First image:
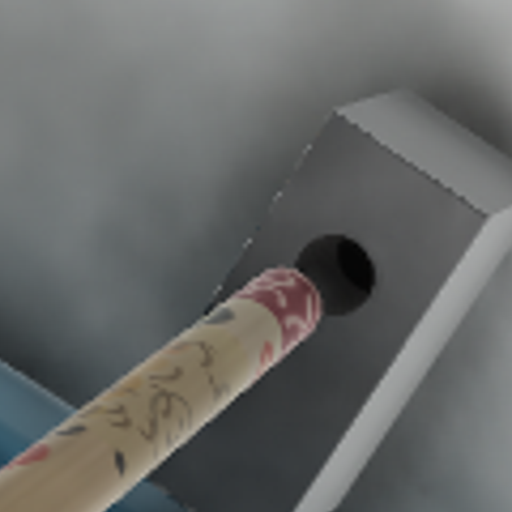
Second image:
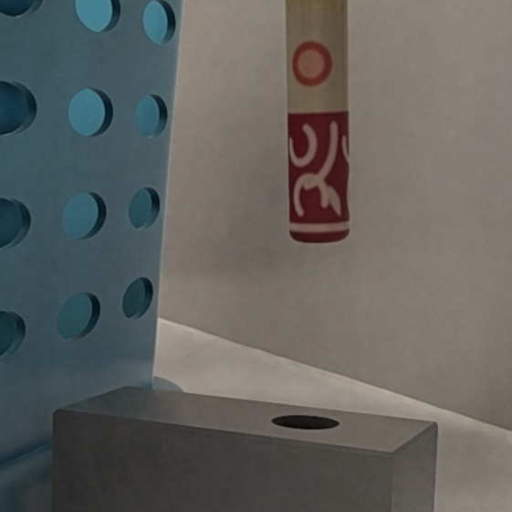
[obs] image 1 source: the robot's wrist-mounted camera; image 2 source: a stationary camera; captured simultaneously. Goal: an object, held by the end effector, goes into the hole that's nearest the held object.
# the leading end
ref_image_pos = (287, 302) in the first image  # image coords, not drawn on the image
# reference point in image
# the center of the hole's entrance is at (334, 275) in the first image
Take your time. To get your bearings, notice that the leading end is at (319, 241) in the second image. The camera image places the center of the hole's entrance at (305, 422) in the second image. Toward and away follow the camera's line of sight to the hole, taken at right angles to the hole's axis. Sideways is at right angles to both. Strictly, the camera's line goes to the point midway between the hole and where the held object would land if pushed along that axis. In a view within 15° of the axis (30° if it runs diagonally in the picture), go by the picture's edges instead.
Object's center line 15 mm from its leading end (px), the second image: (318, 116)
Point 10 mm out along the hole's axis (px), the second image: (308, 343)
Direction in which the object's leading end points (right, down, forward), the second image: [0.04, 0.98, 0.18]
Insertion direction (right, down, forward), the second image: [-0.02, 0.99, 0.14]
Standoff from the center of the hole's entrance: 23 mm
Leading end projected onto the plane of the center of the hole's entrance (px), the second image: (312, 425)
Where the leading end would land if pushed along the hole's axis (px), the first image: (351, 270)
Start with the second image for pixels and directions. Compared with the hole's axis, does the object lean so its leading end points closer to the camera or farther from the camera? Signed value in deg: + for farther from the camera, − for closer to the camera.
3
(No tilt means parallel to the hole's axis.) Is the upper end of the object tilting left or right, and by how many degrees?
Left, 3 degrees
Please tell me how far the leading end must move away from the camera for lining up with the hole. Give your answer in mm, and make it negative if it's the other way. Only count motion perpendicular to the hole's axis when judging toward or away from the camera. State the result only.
2
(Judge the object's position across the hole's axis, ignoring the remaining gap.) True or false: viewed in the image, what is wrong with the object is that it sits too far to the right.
True
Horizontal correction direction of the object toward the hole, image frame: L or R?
L
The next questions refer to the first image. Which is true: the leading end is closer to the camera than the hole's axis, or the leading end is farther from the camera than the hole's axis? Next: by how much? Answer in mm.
2 mm closer
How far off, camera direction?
2 mm too close to the camera.
